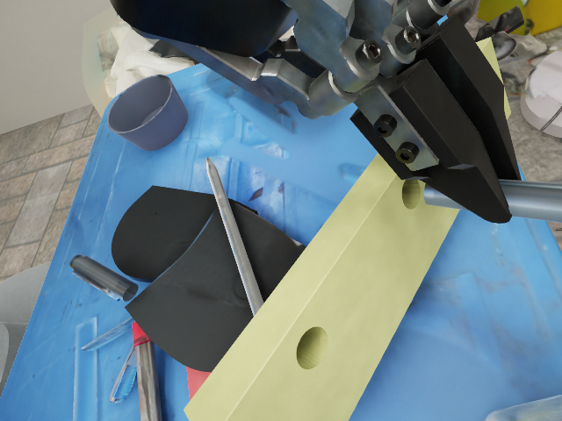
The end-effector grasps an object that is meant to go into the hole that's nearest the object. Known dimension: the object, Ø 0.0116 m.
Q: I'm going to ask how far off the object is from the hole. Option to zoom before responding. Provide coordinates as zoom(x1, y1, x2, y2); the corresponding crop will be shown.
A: zoom(292, 60, 562, 330)
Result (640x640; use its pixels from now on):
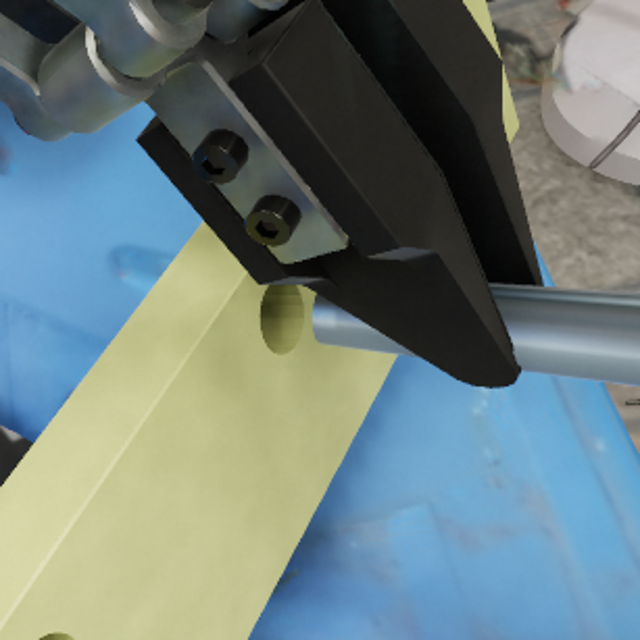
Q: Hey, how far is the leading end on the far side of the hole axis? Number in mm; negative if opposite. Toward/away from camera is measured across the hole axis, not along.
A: -4.0
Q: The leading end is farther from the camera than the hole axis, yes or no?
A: no
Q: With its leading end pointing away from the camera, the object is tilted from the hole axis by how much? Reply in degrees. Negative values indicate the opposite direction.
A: -5.6
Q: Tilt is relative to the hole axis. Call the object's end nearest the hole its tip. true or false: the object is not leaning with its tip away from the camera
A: true
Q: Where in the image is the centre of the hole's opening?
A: (282, 316)
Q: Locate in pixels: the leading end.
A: (328, 309)
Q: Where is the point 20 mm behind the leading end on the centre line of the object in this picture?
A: (473, 323)
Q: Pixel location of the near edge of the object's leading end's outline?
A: (312, 309)
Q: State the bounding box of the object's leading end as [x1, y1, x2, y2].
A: [312, 273, 344, 344]
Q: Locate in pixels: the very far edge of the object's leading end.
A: (344, 308)
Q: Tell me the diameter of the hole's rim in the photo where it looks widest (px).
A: 77
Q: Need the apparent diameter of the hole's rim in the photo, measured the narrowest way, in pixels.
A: 44
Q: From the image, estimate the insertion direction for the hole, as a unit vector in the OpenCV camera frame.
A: [-0.58, -0.04, 0.82]
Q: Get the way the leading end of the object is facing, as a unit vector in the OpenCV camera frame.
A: [-0.65, -0.15, 0.75]
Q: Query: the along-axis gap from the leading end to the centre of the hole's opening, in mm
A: 10.5
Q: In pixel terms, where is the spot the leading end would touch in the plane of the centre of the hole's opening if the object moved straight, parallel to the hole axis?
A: (269, 309)
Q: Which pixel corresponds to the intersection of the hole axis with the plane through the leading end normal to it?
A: (341, 315)
